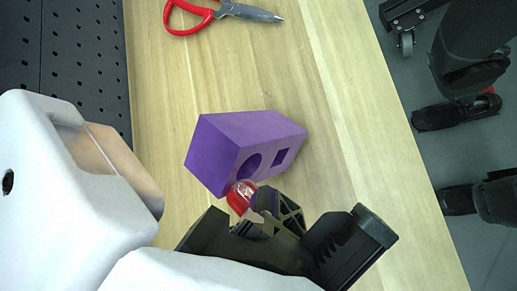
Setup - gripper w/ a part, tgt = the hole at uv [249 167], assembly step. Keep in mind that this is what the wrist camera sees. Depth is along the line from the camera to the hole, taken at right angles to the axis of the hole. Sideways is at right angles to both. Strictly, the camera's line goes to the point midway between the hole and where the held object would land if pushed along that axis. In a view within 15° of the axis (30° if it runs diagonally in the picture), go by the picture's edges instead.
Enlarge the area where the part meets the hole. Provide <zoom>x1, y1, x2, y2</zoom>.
<zoom>210, 140, 320, 250</zoom>
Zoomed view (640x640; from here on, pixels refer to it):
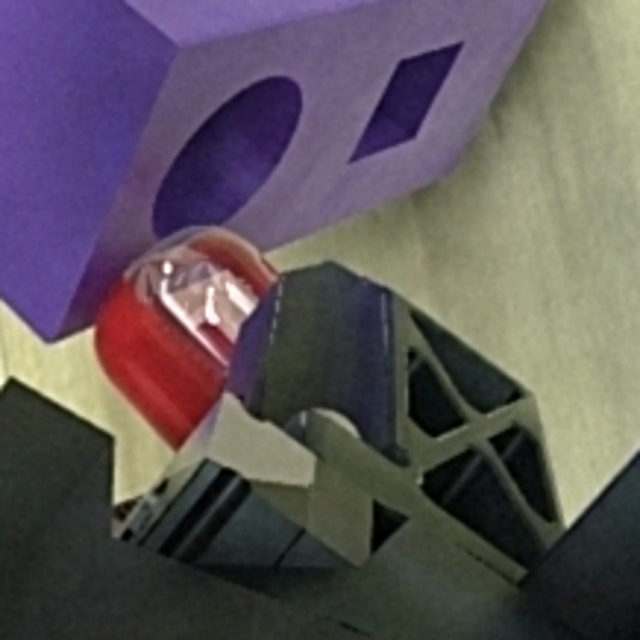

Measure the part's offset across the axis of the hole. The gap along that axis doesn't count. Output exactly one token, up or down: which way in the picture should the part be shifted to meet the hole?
up

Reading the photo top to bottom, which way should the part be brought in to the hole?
Toward the top

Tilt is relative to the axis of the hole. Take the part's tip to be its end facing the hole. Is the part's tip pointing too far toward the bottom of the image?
No

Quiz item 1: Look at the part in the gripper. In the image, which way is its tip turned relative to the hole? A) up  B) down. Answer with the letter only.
A
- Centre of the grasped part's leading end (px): (149, 279)
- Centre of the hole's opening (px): (229, 161)
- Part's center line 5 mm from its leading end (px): (177, 308)
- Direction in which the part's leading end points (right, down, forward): [-0.68, -0.60, 0.43]
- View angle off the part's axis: 67°
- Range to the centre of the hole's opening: 17.8 cm
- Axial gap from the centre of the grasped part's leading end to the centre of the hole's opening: 1.1 mm
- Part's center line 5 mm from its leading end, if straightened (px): (178, 306)
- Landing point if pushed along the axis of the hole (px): (143, 273)
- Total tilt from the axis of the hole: 3°
